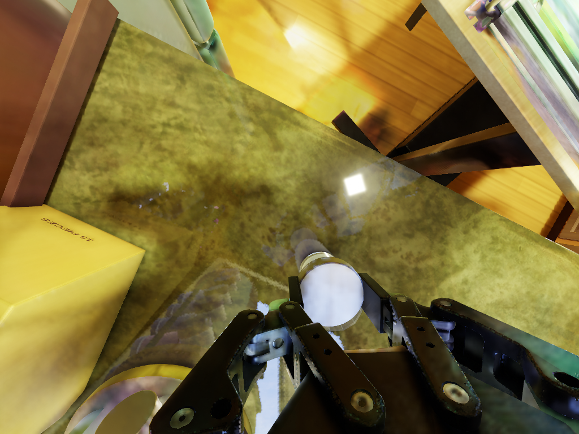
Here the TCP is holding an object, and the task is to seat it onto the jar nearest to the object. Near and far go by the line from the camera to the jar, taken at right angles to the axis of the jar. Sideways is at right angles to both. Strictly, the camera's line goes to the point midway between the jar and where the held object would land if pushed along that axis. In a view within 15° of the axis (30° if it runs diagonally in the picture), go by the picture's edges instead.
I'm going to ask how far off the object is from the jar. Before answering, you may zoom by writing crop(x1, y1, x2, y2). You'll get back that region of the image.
crop(230, 180, 390, 340)
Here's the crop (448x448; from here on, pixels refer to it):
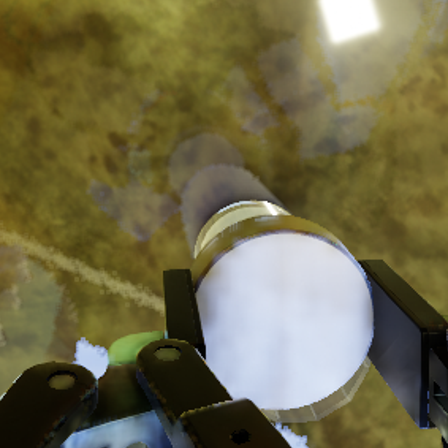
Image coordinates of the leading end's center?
[271, 299]
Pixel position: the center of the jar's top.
[297, 352]
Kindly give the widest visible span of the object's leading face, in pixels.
181
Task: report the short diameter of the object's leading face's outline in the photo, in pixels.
168
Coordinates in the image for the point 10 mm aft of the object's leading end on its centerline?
[280, 316]
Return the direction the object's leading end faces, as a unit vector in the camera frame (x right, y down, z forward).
[-0.03, -0.09, 1.00]
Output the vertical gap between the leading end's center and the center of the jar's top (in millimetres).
3
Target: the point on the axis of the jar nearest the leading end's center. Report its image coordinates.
[299, 357]
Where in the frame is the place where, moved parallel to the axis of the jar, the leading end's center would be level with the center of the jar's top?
[269, 295]
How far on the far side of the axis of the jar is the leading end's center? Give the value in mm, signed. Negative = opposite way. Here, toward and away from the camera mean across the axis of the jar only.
-17
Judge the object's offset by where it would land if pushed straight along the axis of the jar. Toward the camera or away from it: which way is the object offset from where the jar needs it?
Toward
